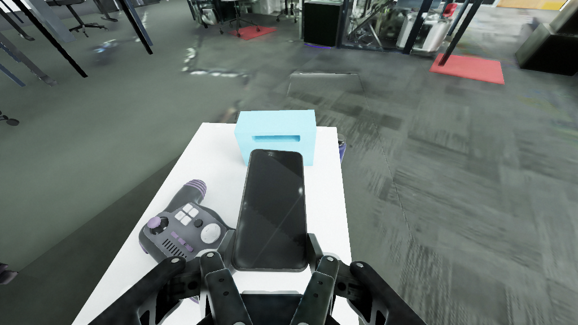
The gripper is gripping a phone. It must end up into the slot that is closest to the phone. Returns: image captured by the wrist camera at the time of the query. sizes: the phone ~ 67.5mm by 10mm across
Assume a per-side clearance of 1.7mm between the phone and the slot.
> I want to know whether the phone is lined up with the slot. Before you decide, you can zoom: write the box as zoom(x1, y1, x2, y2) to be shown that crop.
zoom(170, 60, 410, 300)
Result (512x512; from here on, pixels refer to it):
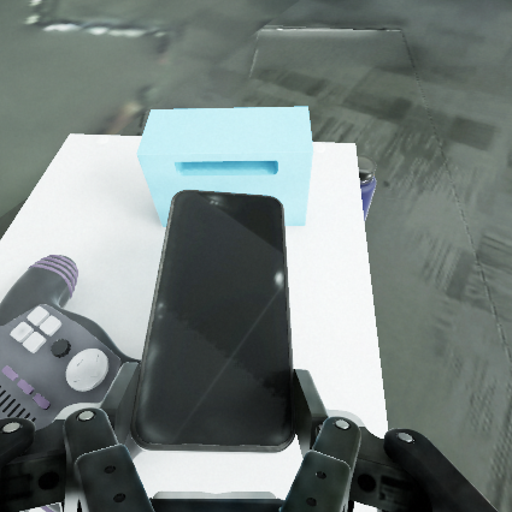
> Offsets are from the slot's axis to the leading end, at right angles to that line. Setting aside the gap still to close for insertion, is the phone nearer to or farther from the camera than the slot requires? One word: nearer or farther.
nearer
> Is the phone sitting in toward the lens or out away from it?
in
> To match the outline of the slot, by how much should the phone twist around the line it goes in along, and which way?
Anticlockwise, 8°.
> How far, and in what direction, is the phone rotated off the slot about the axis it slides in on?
8 degrees clockwise
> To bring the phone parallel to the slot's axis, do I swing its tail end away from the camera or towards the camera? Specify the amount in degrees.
towards, 1°
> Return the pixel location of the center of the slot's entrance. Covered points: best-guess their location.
(226, 168)
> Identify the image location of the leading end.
(228, 196)
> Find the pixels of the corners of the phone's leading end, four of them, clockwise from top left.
(181, 187), (275, 194), (273, 204), (182, 198)
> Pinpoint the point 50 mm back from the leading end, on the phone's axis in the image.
(224, 266)
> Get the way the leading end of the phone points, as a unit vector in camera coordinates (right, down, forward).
[0.00, -0.78, 0.62]
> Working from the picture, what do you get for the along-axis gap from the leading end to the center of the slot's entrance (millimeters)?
33.1 mm
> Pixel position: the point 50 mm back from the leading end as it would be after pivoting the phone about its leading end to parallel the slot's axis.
(223, 264)
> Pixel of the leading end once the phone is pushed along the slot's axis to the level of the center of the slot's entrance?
(231, 160)
